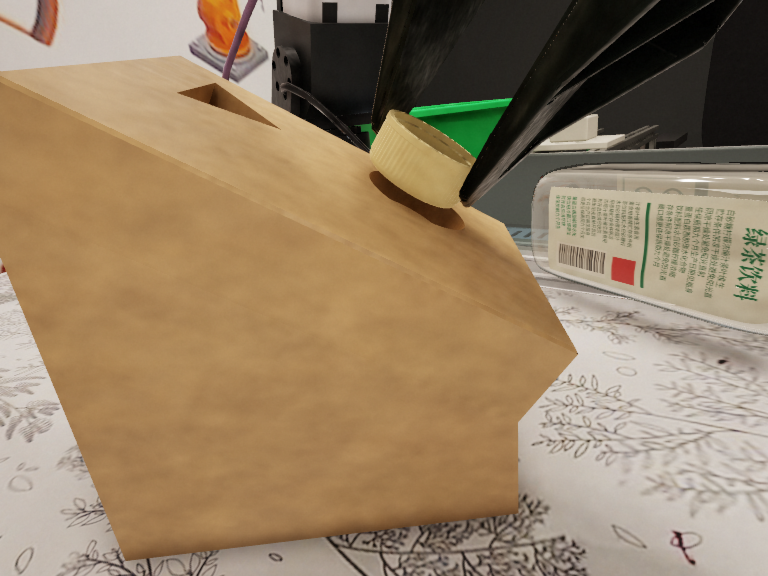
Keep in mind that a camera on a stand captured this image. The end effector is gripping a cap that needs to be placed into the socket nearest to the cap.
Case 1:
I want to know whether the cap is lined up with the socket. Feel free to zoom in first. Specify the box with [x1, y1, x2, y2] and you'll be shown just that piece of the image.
[280, 110, 530, 360]
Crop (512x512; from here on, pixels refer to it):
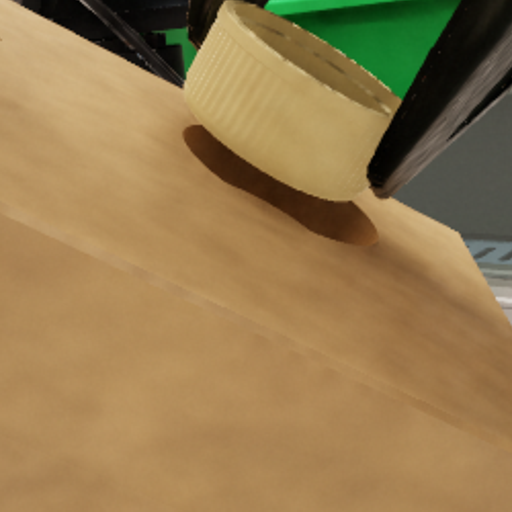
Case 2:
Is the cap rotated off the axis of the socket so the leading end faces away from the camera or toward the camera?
Away
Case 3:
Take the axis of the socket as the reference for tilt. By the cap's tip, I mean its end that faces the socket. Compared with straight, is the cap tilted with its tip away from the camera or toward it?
It's tilted with its tip away from the camera.
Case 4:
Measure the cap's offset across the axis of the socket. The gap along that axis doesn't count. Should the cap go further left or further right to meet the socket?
right
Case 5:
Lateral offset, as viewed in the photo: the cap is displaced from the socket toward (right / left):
Left
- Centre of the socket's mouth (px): [282, 182]
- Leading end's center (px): [270, 144]
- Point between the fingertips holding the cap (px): [278, 100]
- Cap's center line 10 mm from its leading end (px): [307, 82]
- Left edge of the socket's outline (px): [185, 128]
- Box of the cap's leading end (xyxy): [179, 85, 356, 205]
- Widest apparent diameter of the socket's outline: 221 px
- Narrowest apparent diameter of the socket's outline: 56 px
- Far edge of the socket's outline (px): [293, 160]
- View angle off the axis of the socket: 75.8°
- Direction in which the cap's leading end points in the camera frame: [-0.49, 0.74, 0.46]
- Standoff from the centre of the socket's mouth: 4.0 mm
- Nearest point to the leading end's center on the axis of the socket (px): [296, 158]
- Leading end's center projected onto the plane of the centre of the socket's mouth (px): [256, 168]
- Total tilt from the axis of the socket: 3.6°
